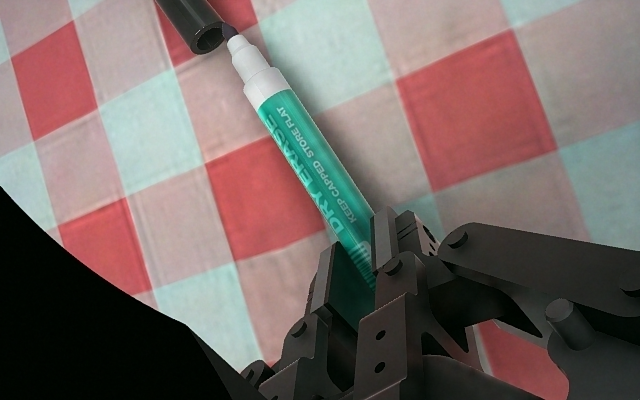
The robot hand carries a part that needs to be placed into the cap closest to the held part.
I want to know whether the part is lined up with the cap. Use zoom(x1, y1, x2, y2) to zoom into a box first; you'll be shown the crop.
zoom(170, 0, 270, 100)
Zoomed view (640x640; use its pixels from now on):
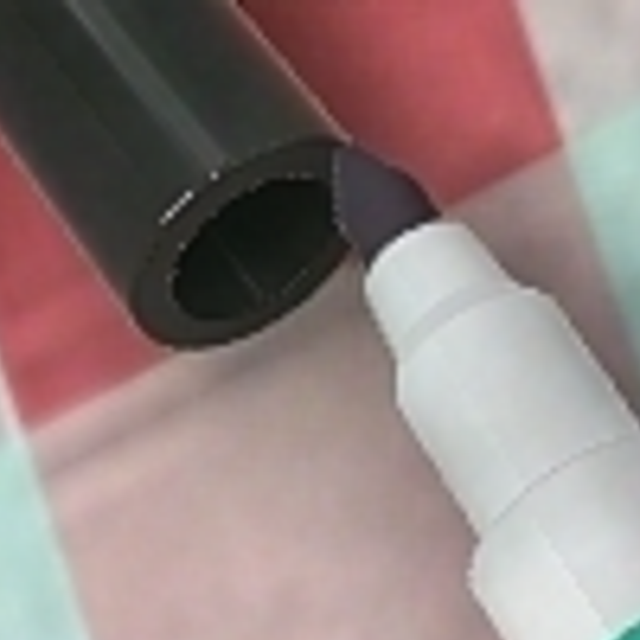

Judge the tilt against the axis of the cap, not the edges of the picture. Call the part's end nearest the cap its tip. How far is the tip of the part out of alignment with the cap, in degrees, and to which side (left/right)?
4.4 degrees, right

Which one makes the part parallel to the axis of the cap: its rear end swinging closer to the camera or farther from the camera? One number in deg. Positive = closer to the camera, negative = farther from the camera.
+0.8

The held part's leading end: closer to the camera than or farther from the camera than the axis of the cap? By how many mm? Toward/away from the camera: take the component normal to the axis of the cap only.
Closer, 4.0 mm

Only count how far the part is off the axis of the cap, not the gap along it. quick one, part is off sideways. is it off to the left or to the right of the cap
to the right

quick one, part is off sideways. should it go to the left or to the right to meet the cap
to the left

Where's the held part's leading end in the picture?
(343, 149)

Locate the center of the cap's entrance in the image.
(255, 250)

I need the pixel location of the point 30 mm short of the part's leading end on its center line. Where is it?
(617, 568)

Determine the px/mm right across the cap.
17.3

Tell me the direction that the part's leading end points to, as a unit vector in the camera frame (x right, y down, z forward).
[-0.53, -0.83, 0.18]

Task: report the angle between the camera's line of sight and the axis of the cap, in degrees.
59.2 degrees

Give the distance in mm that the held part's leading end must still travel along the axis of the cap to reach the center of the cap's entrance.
0.9 mm

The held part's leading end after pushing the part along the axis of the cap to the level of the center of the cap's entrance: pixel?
(334, 138)
